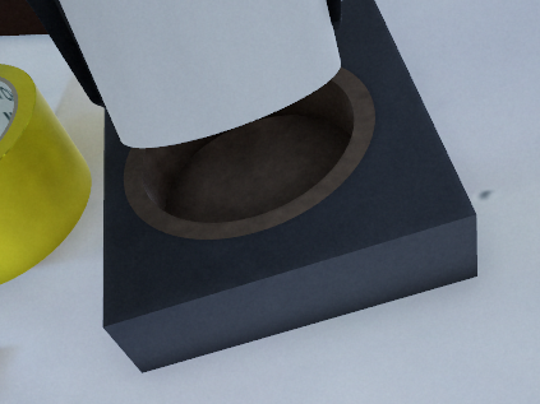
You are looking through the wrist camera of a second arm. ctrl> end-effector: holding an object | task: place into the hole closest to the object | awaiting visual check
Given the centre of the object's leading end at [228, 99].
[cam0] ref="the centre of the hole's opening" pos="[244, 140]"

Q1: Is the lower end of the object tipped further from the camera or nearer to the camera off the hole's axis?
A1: nearer
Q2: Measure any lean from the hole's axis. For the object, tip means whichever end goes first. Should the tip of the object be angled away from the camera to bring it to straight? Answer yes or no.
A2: yes
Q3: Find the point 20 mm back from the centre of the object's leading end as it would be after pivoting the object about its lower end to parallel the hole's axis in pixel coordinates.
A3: [208, 46]
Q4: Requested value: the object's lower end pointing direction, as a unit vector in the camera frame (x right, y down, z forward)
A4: [0.29, 0.78, 0.56]
